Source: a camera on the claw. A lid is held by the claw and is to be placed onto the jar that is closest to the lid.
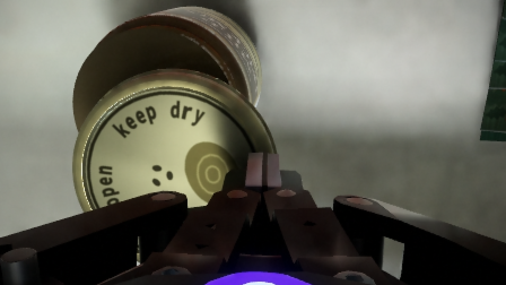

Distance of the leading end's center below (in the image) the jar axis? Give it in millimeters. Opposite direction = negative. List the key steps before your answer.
Leading end at [177, 171], jar at [153, 113]
Gap along the axis ≈ 23.3 mm
Pushed straight on, it lands at [191, 150]
Its miss has a component of 35.6 px down in the image
Scale that way ≈ 2.41 px/mm
Offset = 35.6 / 2.41 = 14.8 mm
=> 14.8
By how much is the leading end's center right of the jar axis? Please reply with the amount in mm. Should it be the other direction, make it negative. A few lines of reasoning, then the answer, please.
Leading end at [177, 171], jar at [153, 113]
Gap along the axis ≈ 23.3 mm
Pushed straight on, it lands at [191, 150]
Its miss has a component of 36.2 px right
Scale that way ≈ 2.45 px/mm
Offset = 36.2 / 2.45 = 14.8 mm
=> 14.8
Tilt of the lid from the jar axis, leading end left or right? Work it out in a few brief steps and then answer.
Leading end at [177, 171]
10 mm back along its center line: [172, 179]
If it were straight, that would be at [170, 181]
The difference has a component of 1.5 px right
At about 2.86 px/mm, that's 1.5 / 2.86 = 0.5 mm
Its rear end leans asin(0.5 / 10) = 3° that way, so its leading end points left
=> Left
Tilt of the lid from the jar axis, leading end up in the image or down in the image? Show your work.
Leading end at [177, 171]
10 mm back along its center line: [172, 179]
If it were straight, that would be at [170, 181]
The difference has a component of 1.8 px up in the image
At about 2.72 px/mm, that's 1.8 / 2.72 = 0.7 mm
Its rear end leans asin(0.7 / 10) = 4° that way, so its leading end points down in the image
=> Down
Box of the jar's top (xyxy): [73, 27, 235, 191]
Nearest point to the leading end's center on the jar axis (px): [134, 130]
